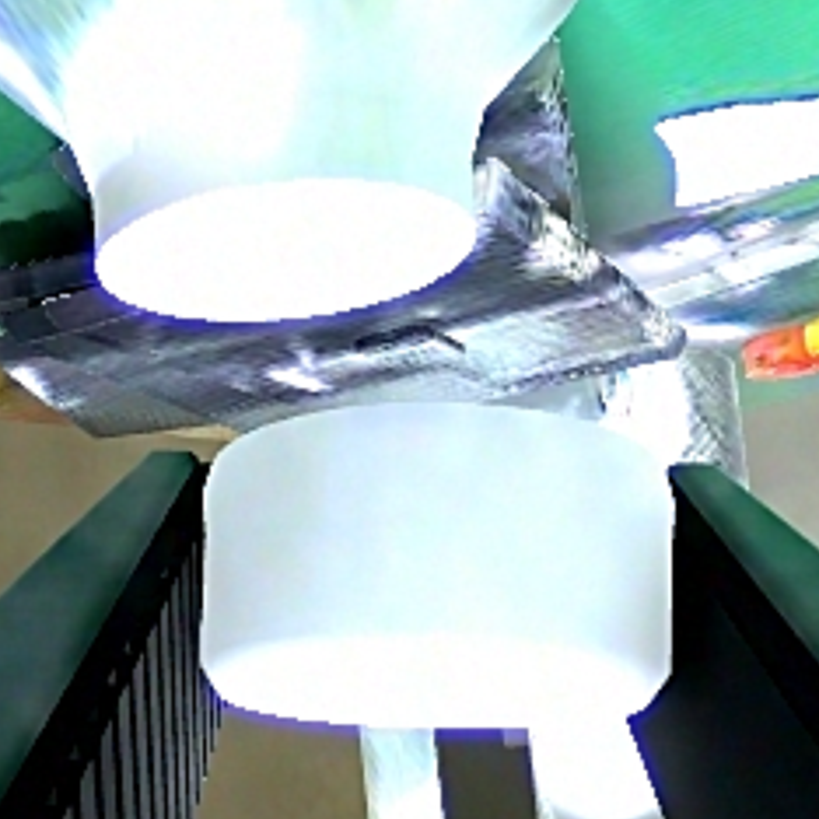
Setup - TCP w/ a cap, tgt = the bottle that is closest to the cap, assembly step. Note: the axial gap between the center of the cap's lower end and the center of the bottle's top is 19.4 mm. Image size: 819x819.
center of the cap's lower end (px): (436, 486)
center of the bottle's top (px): (287, 259)
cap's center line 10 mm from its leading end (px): (433, 611)
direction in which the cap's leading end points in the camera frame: [0.03, -0.98, 0.19]
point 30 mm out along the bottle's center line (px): (328, 634)
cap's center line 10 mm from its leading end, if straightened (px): (450, 613)
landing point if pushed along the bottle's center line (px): (408, 243)
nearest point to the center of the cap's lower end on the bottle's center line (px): (313, 500)

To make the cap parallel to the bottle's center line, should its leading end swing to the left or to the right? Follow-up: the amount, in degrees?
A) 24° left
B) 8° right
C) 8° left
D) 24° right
C

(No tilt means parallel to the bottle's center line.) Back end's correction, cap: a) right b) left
a

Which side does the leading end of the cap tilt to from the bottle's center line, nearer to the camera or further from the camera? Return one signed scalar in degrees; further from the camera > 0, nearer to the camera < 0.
+8

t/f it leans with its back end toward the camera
true

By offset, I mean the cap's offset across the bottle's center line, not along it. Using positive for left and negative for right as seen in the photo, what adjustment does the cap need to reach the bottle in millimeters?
+10 mm

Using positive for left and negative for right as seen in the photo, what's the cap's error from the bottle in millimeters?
-10 mm
